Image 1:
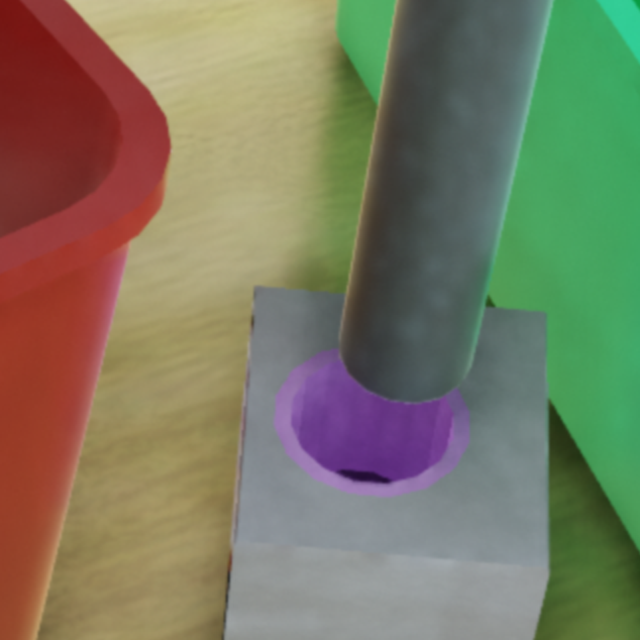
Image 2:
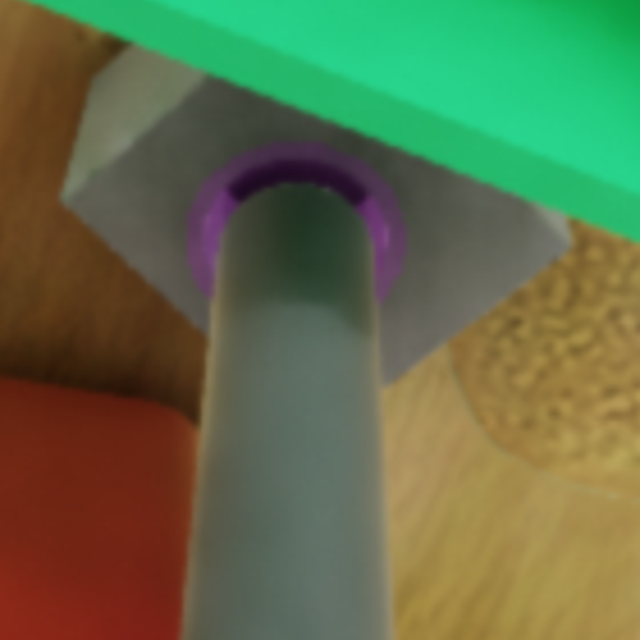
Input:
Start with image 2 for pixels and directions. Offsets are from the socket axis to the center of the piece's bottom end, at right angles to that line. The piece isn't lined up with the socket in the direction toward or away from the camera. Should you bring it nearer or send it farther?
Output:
Farther
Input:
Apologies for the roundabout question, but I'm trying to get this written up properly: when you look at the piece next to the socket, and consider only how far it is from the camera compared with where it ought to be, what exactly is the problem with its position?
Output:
It's too close to the camera
